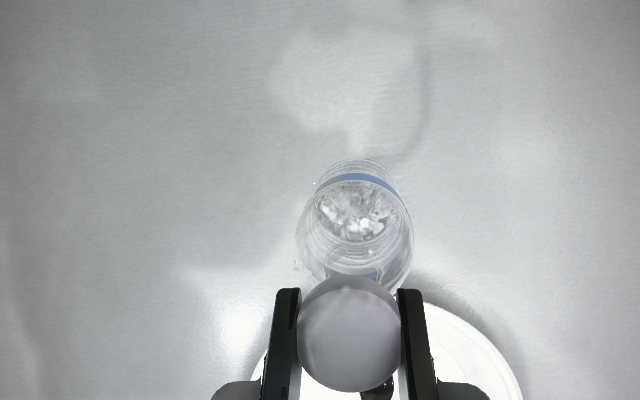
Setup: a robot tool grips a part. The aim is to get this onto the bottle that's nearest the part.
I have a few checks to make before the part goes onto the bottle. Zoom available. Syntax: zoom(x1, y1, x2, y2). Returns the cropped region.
zoom(240, 120, 500, 380)
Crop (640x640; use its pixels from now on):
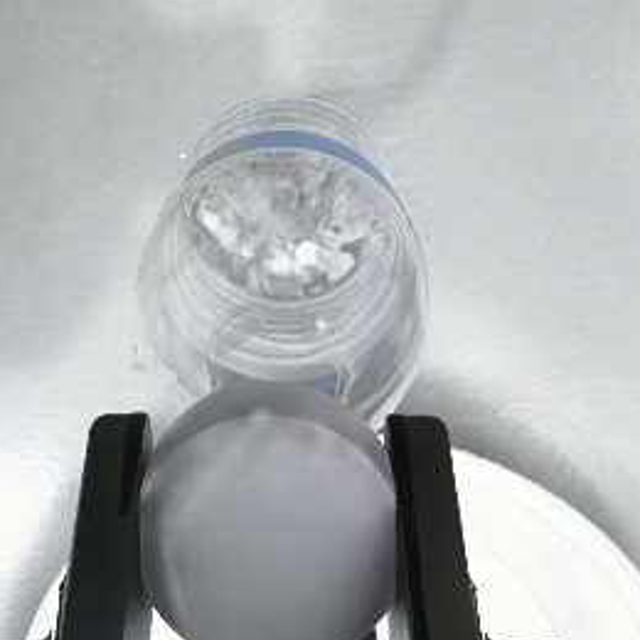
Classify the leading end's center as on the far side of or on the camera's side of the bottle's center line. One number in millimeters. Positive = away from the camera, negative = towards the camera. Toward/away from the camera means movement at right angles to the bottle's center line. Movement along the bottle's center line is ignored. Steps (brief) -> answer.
Leading end at [270, 500], bottle at [277, 391]
Gap along the axis ≈ 57.3 mm
Pushed straight on, it lands at [277, 351]
Its miss has a component of 39.7 px towards the camera
Scale that way ≈ 5.88 px/mm
Offset = 39.7 / 5.88 = 6.8 mm
Answer: -6.8
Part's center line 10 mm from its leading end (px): [268, 538]
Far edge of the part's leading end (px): [264, 619]
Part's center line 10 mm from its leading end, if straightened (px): [268, 540]
